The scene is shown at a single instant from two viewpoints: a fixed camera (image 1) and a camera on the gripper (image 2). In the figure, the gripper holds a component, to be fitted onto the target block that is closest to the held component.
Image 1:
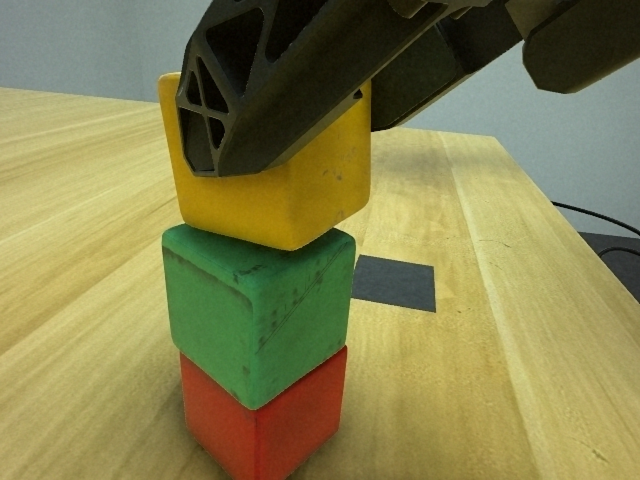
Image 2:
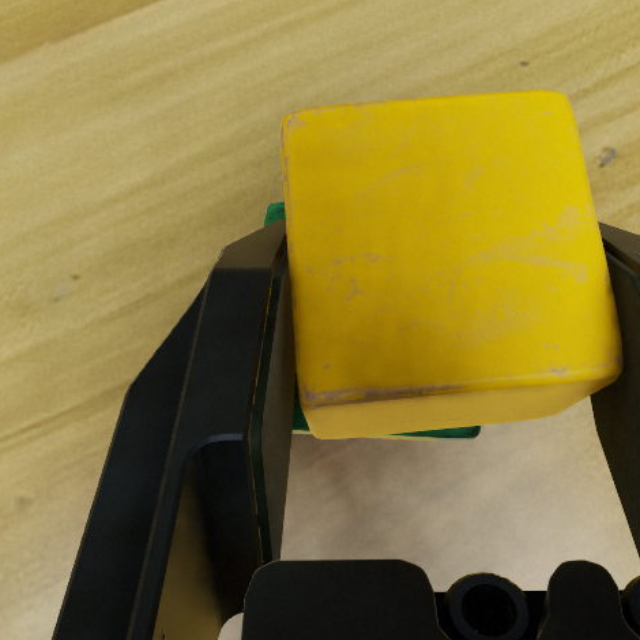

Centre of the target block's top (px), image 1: [260, 232]
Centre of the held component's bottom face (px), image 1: [279, 215]
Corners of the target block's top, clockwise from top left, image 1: [157, 228], [266, 198], [360, 235], [252, 284]
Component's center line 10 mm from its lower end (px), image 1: [277, 182]
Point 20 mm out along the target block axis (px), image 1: [261, 163]
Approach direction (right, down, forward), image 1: [-0.07, 0.90, 0.42]
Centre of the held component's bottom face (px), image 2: [419, 311]
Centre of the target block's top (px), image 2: [371, 315]
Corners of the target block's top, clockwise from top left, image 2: [264, 197], [486, 211], [484, 440], [245, 428]
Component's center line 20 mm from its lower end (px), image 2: [430, 277]
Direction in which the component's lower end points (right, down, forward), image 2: [-0.01, 0.36, 0.93]
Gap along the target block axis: 0.30 cm
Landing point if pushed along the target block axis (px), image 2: [416, 313]
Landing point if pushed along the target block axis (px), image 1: [279, 224]

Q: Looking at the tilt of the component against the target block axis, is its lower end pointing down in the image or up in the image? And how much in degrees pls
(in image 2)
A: 6° down

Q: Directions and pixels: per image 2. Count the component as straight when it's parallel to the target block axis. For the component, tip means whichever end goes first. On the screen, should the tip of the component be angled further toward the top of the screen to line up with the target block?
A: Yes

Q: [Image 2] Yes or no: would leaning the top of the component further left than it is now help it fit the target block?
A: no

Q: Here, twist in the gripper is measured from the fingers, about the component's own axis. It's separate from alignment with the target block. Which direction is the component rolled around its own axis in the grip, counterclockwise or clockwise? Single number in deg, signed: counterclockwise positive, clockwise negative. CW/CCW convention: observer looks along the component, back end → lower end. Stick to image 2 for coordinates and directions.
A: 5

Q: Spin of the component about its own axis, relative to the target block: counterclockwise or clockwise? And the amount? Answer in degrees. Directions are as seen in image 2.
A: 8° counterclockwise

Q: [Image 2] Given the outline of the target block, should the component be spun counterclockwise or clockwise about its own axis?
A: Clockwise

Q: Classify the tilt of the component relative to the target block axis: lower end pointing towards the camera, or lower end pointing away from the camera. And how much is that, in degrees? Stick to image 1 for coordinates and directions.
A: 2° towards
